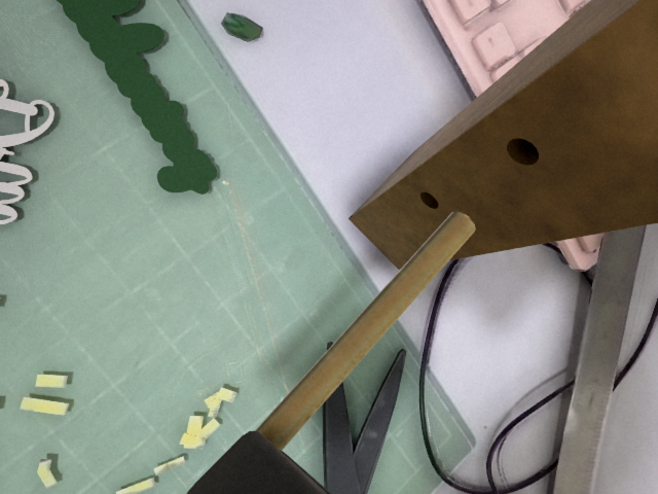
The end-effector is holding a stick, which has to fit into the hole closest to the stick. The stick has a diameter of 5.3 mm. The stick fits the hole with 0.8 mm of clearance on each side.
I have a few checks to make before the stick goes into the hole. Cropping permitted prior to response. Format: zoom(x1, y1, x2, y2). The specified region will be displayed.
zoom(310, 130, 590, 410)
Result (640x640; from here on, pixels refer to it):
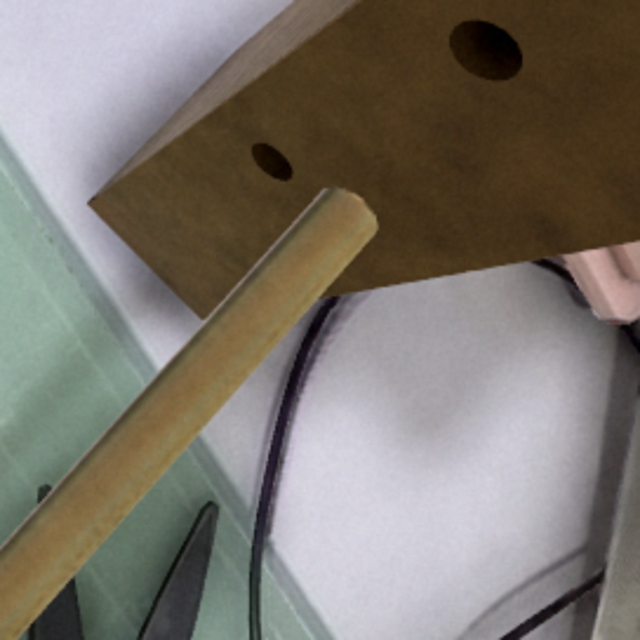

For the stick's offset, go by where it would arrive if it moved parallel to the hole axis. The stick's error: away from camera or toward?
Toward the camera.

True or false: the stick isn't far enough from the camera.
True

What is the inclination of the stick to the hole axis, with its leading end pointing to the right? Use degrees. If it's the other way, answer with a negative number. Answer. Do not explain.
1

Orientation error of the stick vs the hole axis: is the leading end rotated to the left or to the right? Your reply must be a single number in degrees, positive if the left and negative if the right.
-1

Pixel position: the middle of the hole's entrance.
(484, 51)

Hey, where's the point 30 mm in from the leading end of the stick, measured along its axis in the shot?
(105, 484)

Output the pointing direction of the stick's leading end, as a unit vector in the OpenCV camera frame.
[0.68, -0.71, 0.16]

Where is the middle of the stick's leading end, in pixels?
(353, 206)

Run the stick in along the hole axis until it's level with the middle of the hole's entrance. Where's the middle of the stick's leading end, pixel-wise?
(507, 29)

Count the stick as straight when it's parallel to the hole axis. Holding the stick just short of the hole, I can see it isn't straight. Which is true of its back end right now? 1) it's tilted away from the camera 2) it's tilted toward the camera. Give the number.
1

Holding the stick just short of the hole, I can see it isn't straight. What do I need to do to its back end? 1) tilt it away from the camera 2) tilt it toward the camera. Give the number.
2
